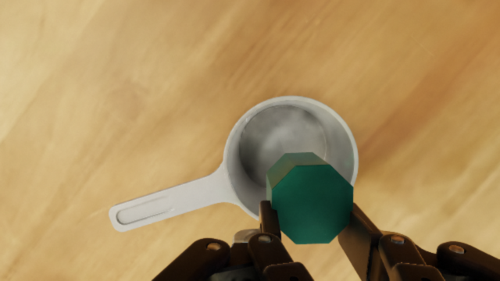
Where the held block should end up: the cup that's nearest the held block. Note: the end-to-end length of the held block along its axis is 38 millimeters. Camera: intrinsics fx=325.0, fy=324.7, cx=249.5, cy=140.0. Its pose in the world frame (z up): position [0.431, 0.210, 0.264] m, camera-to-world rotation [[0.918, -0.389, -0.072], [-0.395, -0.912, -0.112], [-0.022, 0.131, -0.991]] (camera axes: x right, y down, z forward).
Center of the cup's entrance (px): [290, 163]
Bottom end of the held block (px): [298, 184]
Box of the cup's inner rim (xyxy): [227, 100, 354, 224]
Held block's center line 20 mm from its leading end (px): [305, 194]
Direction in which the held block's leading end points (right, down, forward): [-0.02, -0.11, 0.99]

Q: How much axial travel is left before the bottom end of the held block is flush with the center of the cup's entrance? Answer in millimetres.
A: Can't tell exactly from nearly end-on: roughly 5 to 27 mm. A side view would help.
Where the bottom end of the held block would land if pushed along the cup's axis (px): [294, 175]
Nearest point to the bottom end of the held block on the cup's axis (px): [294, 171]

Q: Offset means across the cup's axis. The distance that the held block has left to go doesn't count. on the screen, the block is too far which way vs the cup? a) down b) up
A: a

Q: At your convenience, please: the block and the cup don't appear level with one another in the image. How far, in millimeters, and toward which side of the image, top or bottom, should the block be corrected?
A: Toward the top, 7 mm

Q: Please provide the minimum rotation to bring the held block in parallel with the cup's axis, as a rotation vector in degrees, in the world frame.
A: [0, -3, 0]

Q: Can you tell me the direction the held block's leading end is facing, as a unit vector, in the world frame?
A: [-0.04, 0.00, -1.00]

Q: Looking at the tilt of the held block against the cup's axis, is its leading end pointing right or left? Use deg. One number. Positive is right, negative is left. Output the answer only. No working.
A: -2

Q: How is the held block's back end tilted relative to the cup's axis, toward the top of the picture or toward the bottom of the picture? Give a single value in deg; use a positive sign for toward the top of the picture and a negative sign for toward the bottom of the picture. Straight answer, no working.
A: 1
